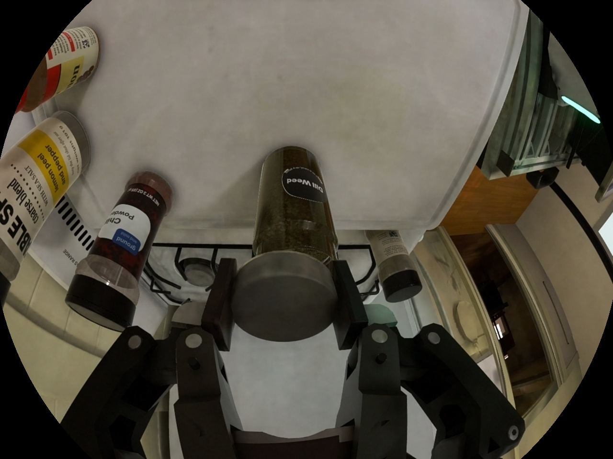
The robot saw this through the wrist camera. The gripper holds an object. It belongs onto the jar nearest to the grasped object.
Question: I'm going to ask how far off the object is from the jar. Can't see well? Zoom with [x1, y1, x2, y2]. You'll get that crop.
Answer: [200, 170, 400, 370]
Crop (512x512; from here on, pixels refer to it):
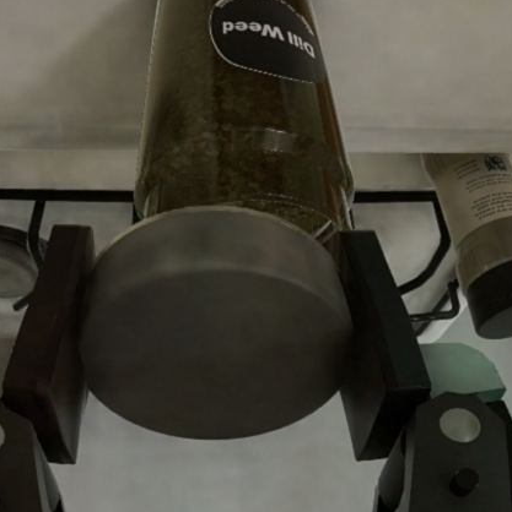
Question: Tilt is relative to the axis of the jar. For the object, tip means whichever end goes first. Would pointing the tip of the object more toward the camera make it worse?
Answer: No
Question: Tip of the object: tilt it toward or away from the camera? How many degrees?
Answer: Toward, 18.4°
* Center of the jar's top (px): (248, 259)
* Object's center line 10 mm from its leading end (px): (215, 353)
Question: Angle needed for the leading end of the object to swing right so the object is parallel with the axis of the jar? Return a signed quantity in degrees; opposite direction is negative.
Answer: 0.8
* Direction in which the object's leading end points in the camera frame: [-0.10, -0.49, 0.86]
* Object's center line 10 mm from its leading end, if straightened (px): (215, 363)
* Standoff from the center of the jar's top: 10 mm
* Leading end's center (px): (213, 310)
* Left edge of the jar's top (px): (141, 263)
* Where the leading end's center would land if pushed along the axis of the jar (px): (212, 260)
